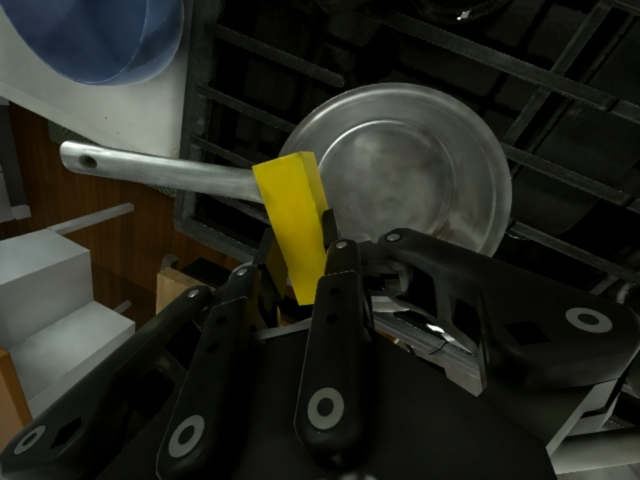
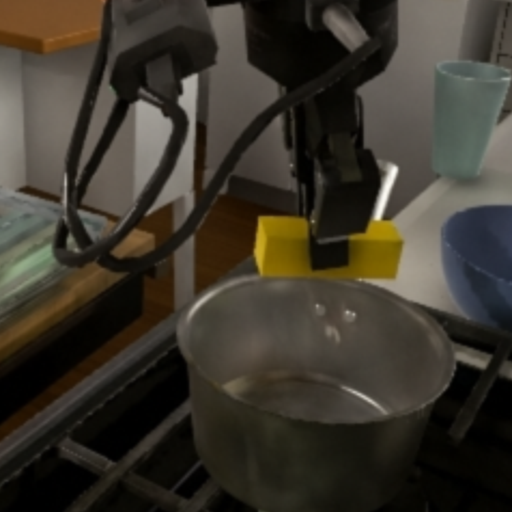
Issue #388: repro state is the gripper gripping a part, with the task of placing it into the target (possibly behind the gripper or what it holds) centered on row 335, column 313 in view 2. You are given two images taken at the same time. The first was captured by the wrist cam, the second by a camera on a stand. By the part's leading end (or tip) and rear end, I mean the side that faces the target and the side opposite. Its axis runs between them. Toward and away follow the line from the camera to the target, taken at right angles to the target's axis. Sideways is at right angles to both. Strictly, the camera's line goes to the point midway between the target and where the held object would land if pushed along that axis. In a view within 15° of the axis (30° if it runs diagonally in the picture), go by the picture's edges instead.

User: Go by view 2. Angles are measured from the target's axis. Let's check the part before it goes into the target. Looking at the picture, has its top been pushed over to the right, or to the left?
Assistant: Right

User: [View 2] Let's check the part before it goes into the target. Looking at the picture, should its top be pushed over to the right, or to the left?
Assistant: Left

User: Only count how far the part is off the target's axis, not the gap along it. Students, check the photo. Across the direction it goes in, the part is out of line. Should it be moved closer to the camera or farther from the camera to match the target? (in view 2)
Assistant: Closer

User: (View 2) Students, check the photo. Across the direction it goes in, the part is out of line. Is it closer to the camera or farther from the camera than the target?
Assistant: Farther

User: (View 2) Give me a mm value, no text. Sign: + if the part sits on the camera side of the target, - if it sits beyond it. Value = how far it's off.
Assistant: -37

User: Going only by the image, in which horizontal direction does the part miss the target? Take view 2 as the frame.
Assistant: Rightward

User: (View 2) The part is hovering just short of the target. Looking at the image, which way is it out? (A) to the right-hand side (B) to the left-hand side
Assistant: A

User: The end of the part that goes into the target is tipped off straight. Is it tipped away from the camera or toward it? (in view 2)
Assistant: away
